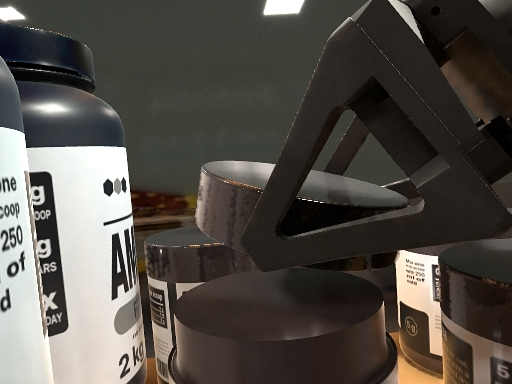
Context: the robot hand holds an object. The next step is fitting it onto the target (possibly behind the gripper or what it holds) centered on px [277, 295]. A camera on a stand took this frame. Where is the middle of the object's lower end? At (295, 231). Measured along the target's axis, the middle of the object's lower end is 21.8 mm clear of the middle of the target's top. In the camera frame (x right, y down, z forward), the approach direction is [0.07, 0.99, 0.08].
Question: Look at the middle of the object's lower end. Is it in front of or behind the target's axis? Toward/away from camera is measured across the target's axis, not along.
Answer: behind

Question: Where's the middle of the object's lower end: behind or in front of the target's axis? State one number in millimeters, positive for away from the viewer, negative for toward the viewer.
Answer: 23.3

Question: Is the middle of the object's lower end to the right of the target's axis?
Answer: yes

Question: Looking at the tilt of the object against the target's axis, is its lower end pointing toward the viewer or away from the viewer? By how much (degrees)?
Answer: away, 5°

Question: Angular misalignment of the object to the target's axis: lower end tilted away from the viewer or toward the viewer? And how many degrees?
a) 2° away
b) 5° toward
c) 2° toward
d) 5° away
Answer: d

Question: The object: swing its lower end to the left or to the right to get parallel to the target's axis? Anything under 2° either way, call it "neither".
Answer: right

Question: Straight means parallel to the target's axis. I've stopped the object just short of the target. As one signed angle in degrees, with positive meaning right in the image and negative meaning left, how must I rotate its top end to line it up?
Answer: -13°

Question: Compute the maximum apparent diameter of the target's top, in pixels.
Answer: 211 px

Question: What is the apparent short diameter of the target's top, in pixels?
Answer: 71 px

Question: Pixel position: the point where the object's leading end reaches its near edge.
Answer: (298, 266)

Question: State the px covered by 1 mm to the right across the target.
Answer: 2.4

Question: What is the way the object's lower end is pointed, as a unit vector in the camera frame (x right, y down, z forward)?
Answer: [-0.16, 0.97, 0.19]

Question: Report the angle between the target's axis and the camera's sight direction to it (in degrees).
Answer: 71°

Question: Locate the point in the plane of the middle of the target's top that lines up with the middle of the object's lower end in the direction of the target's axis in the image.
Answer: (298, 277)

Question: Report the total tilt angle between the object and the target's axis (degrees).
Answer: 14°
